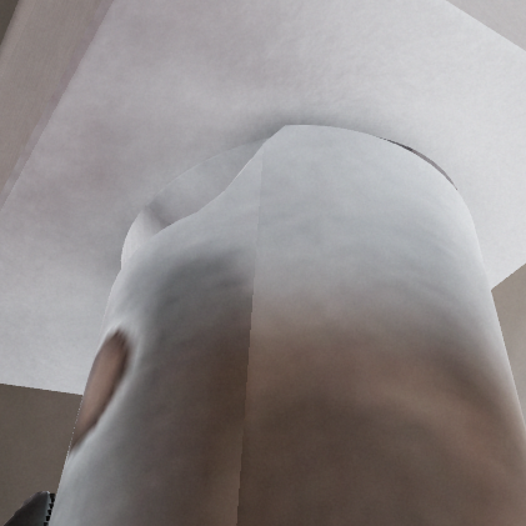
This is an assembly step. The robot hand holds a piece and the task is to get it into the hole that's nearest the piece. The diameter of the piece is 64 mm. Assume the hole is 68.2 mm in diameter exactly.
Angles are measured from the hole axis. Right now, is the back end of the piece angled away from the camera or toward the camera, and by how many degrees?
Toward the camera, 8 degrees

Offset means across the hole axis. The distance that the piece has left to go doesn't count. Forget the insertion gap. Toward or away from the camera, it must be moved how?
Away from the camera

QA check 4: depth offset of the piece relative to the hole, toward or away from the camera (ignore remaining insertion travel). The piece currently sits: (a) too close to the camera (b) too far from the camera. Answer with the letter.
a

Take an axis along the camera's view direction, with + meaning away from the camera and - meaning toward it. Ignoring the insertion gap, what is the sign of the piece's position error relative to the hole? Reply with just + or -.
-

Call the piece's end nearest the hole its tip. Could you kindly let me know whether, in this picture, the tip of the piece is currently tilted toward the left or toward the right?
The tip is tilted toward the right.

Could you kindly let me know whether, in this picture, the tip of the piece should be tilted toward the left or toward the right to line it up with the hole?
The tip should be tilted toward the left.
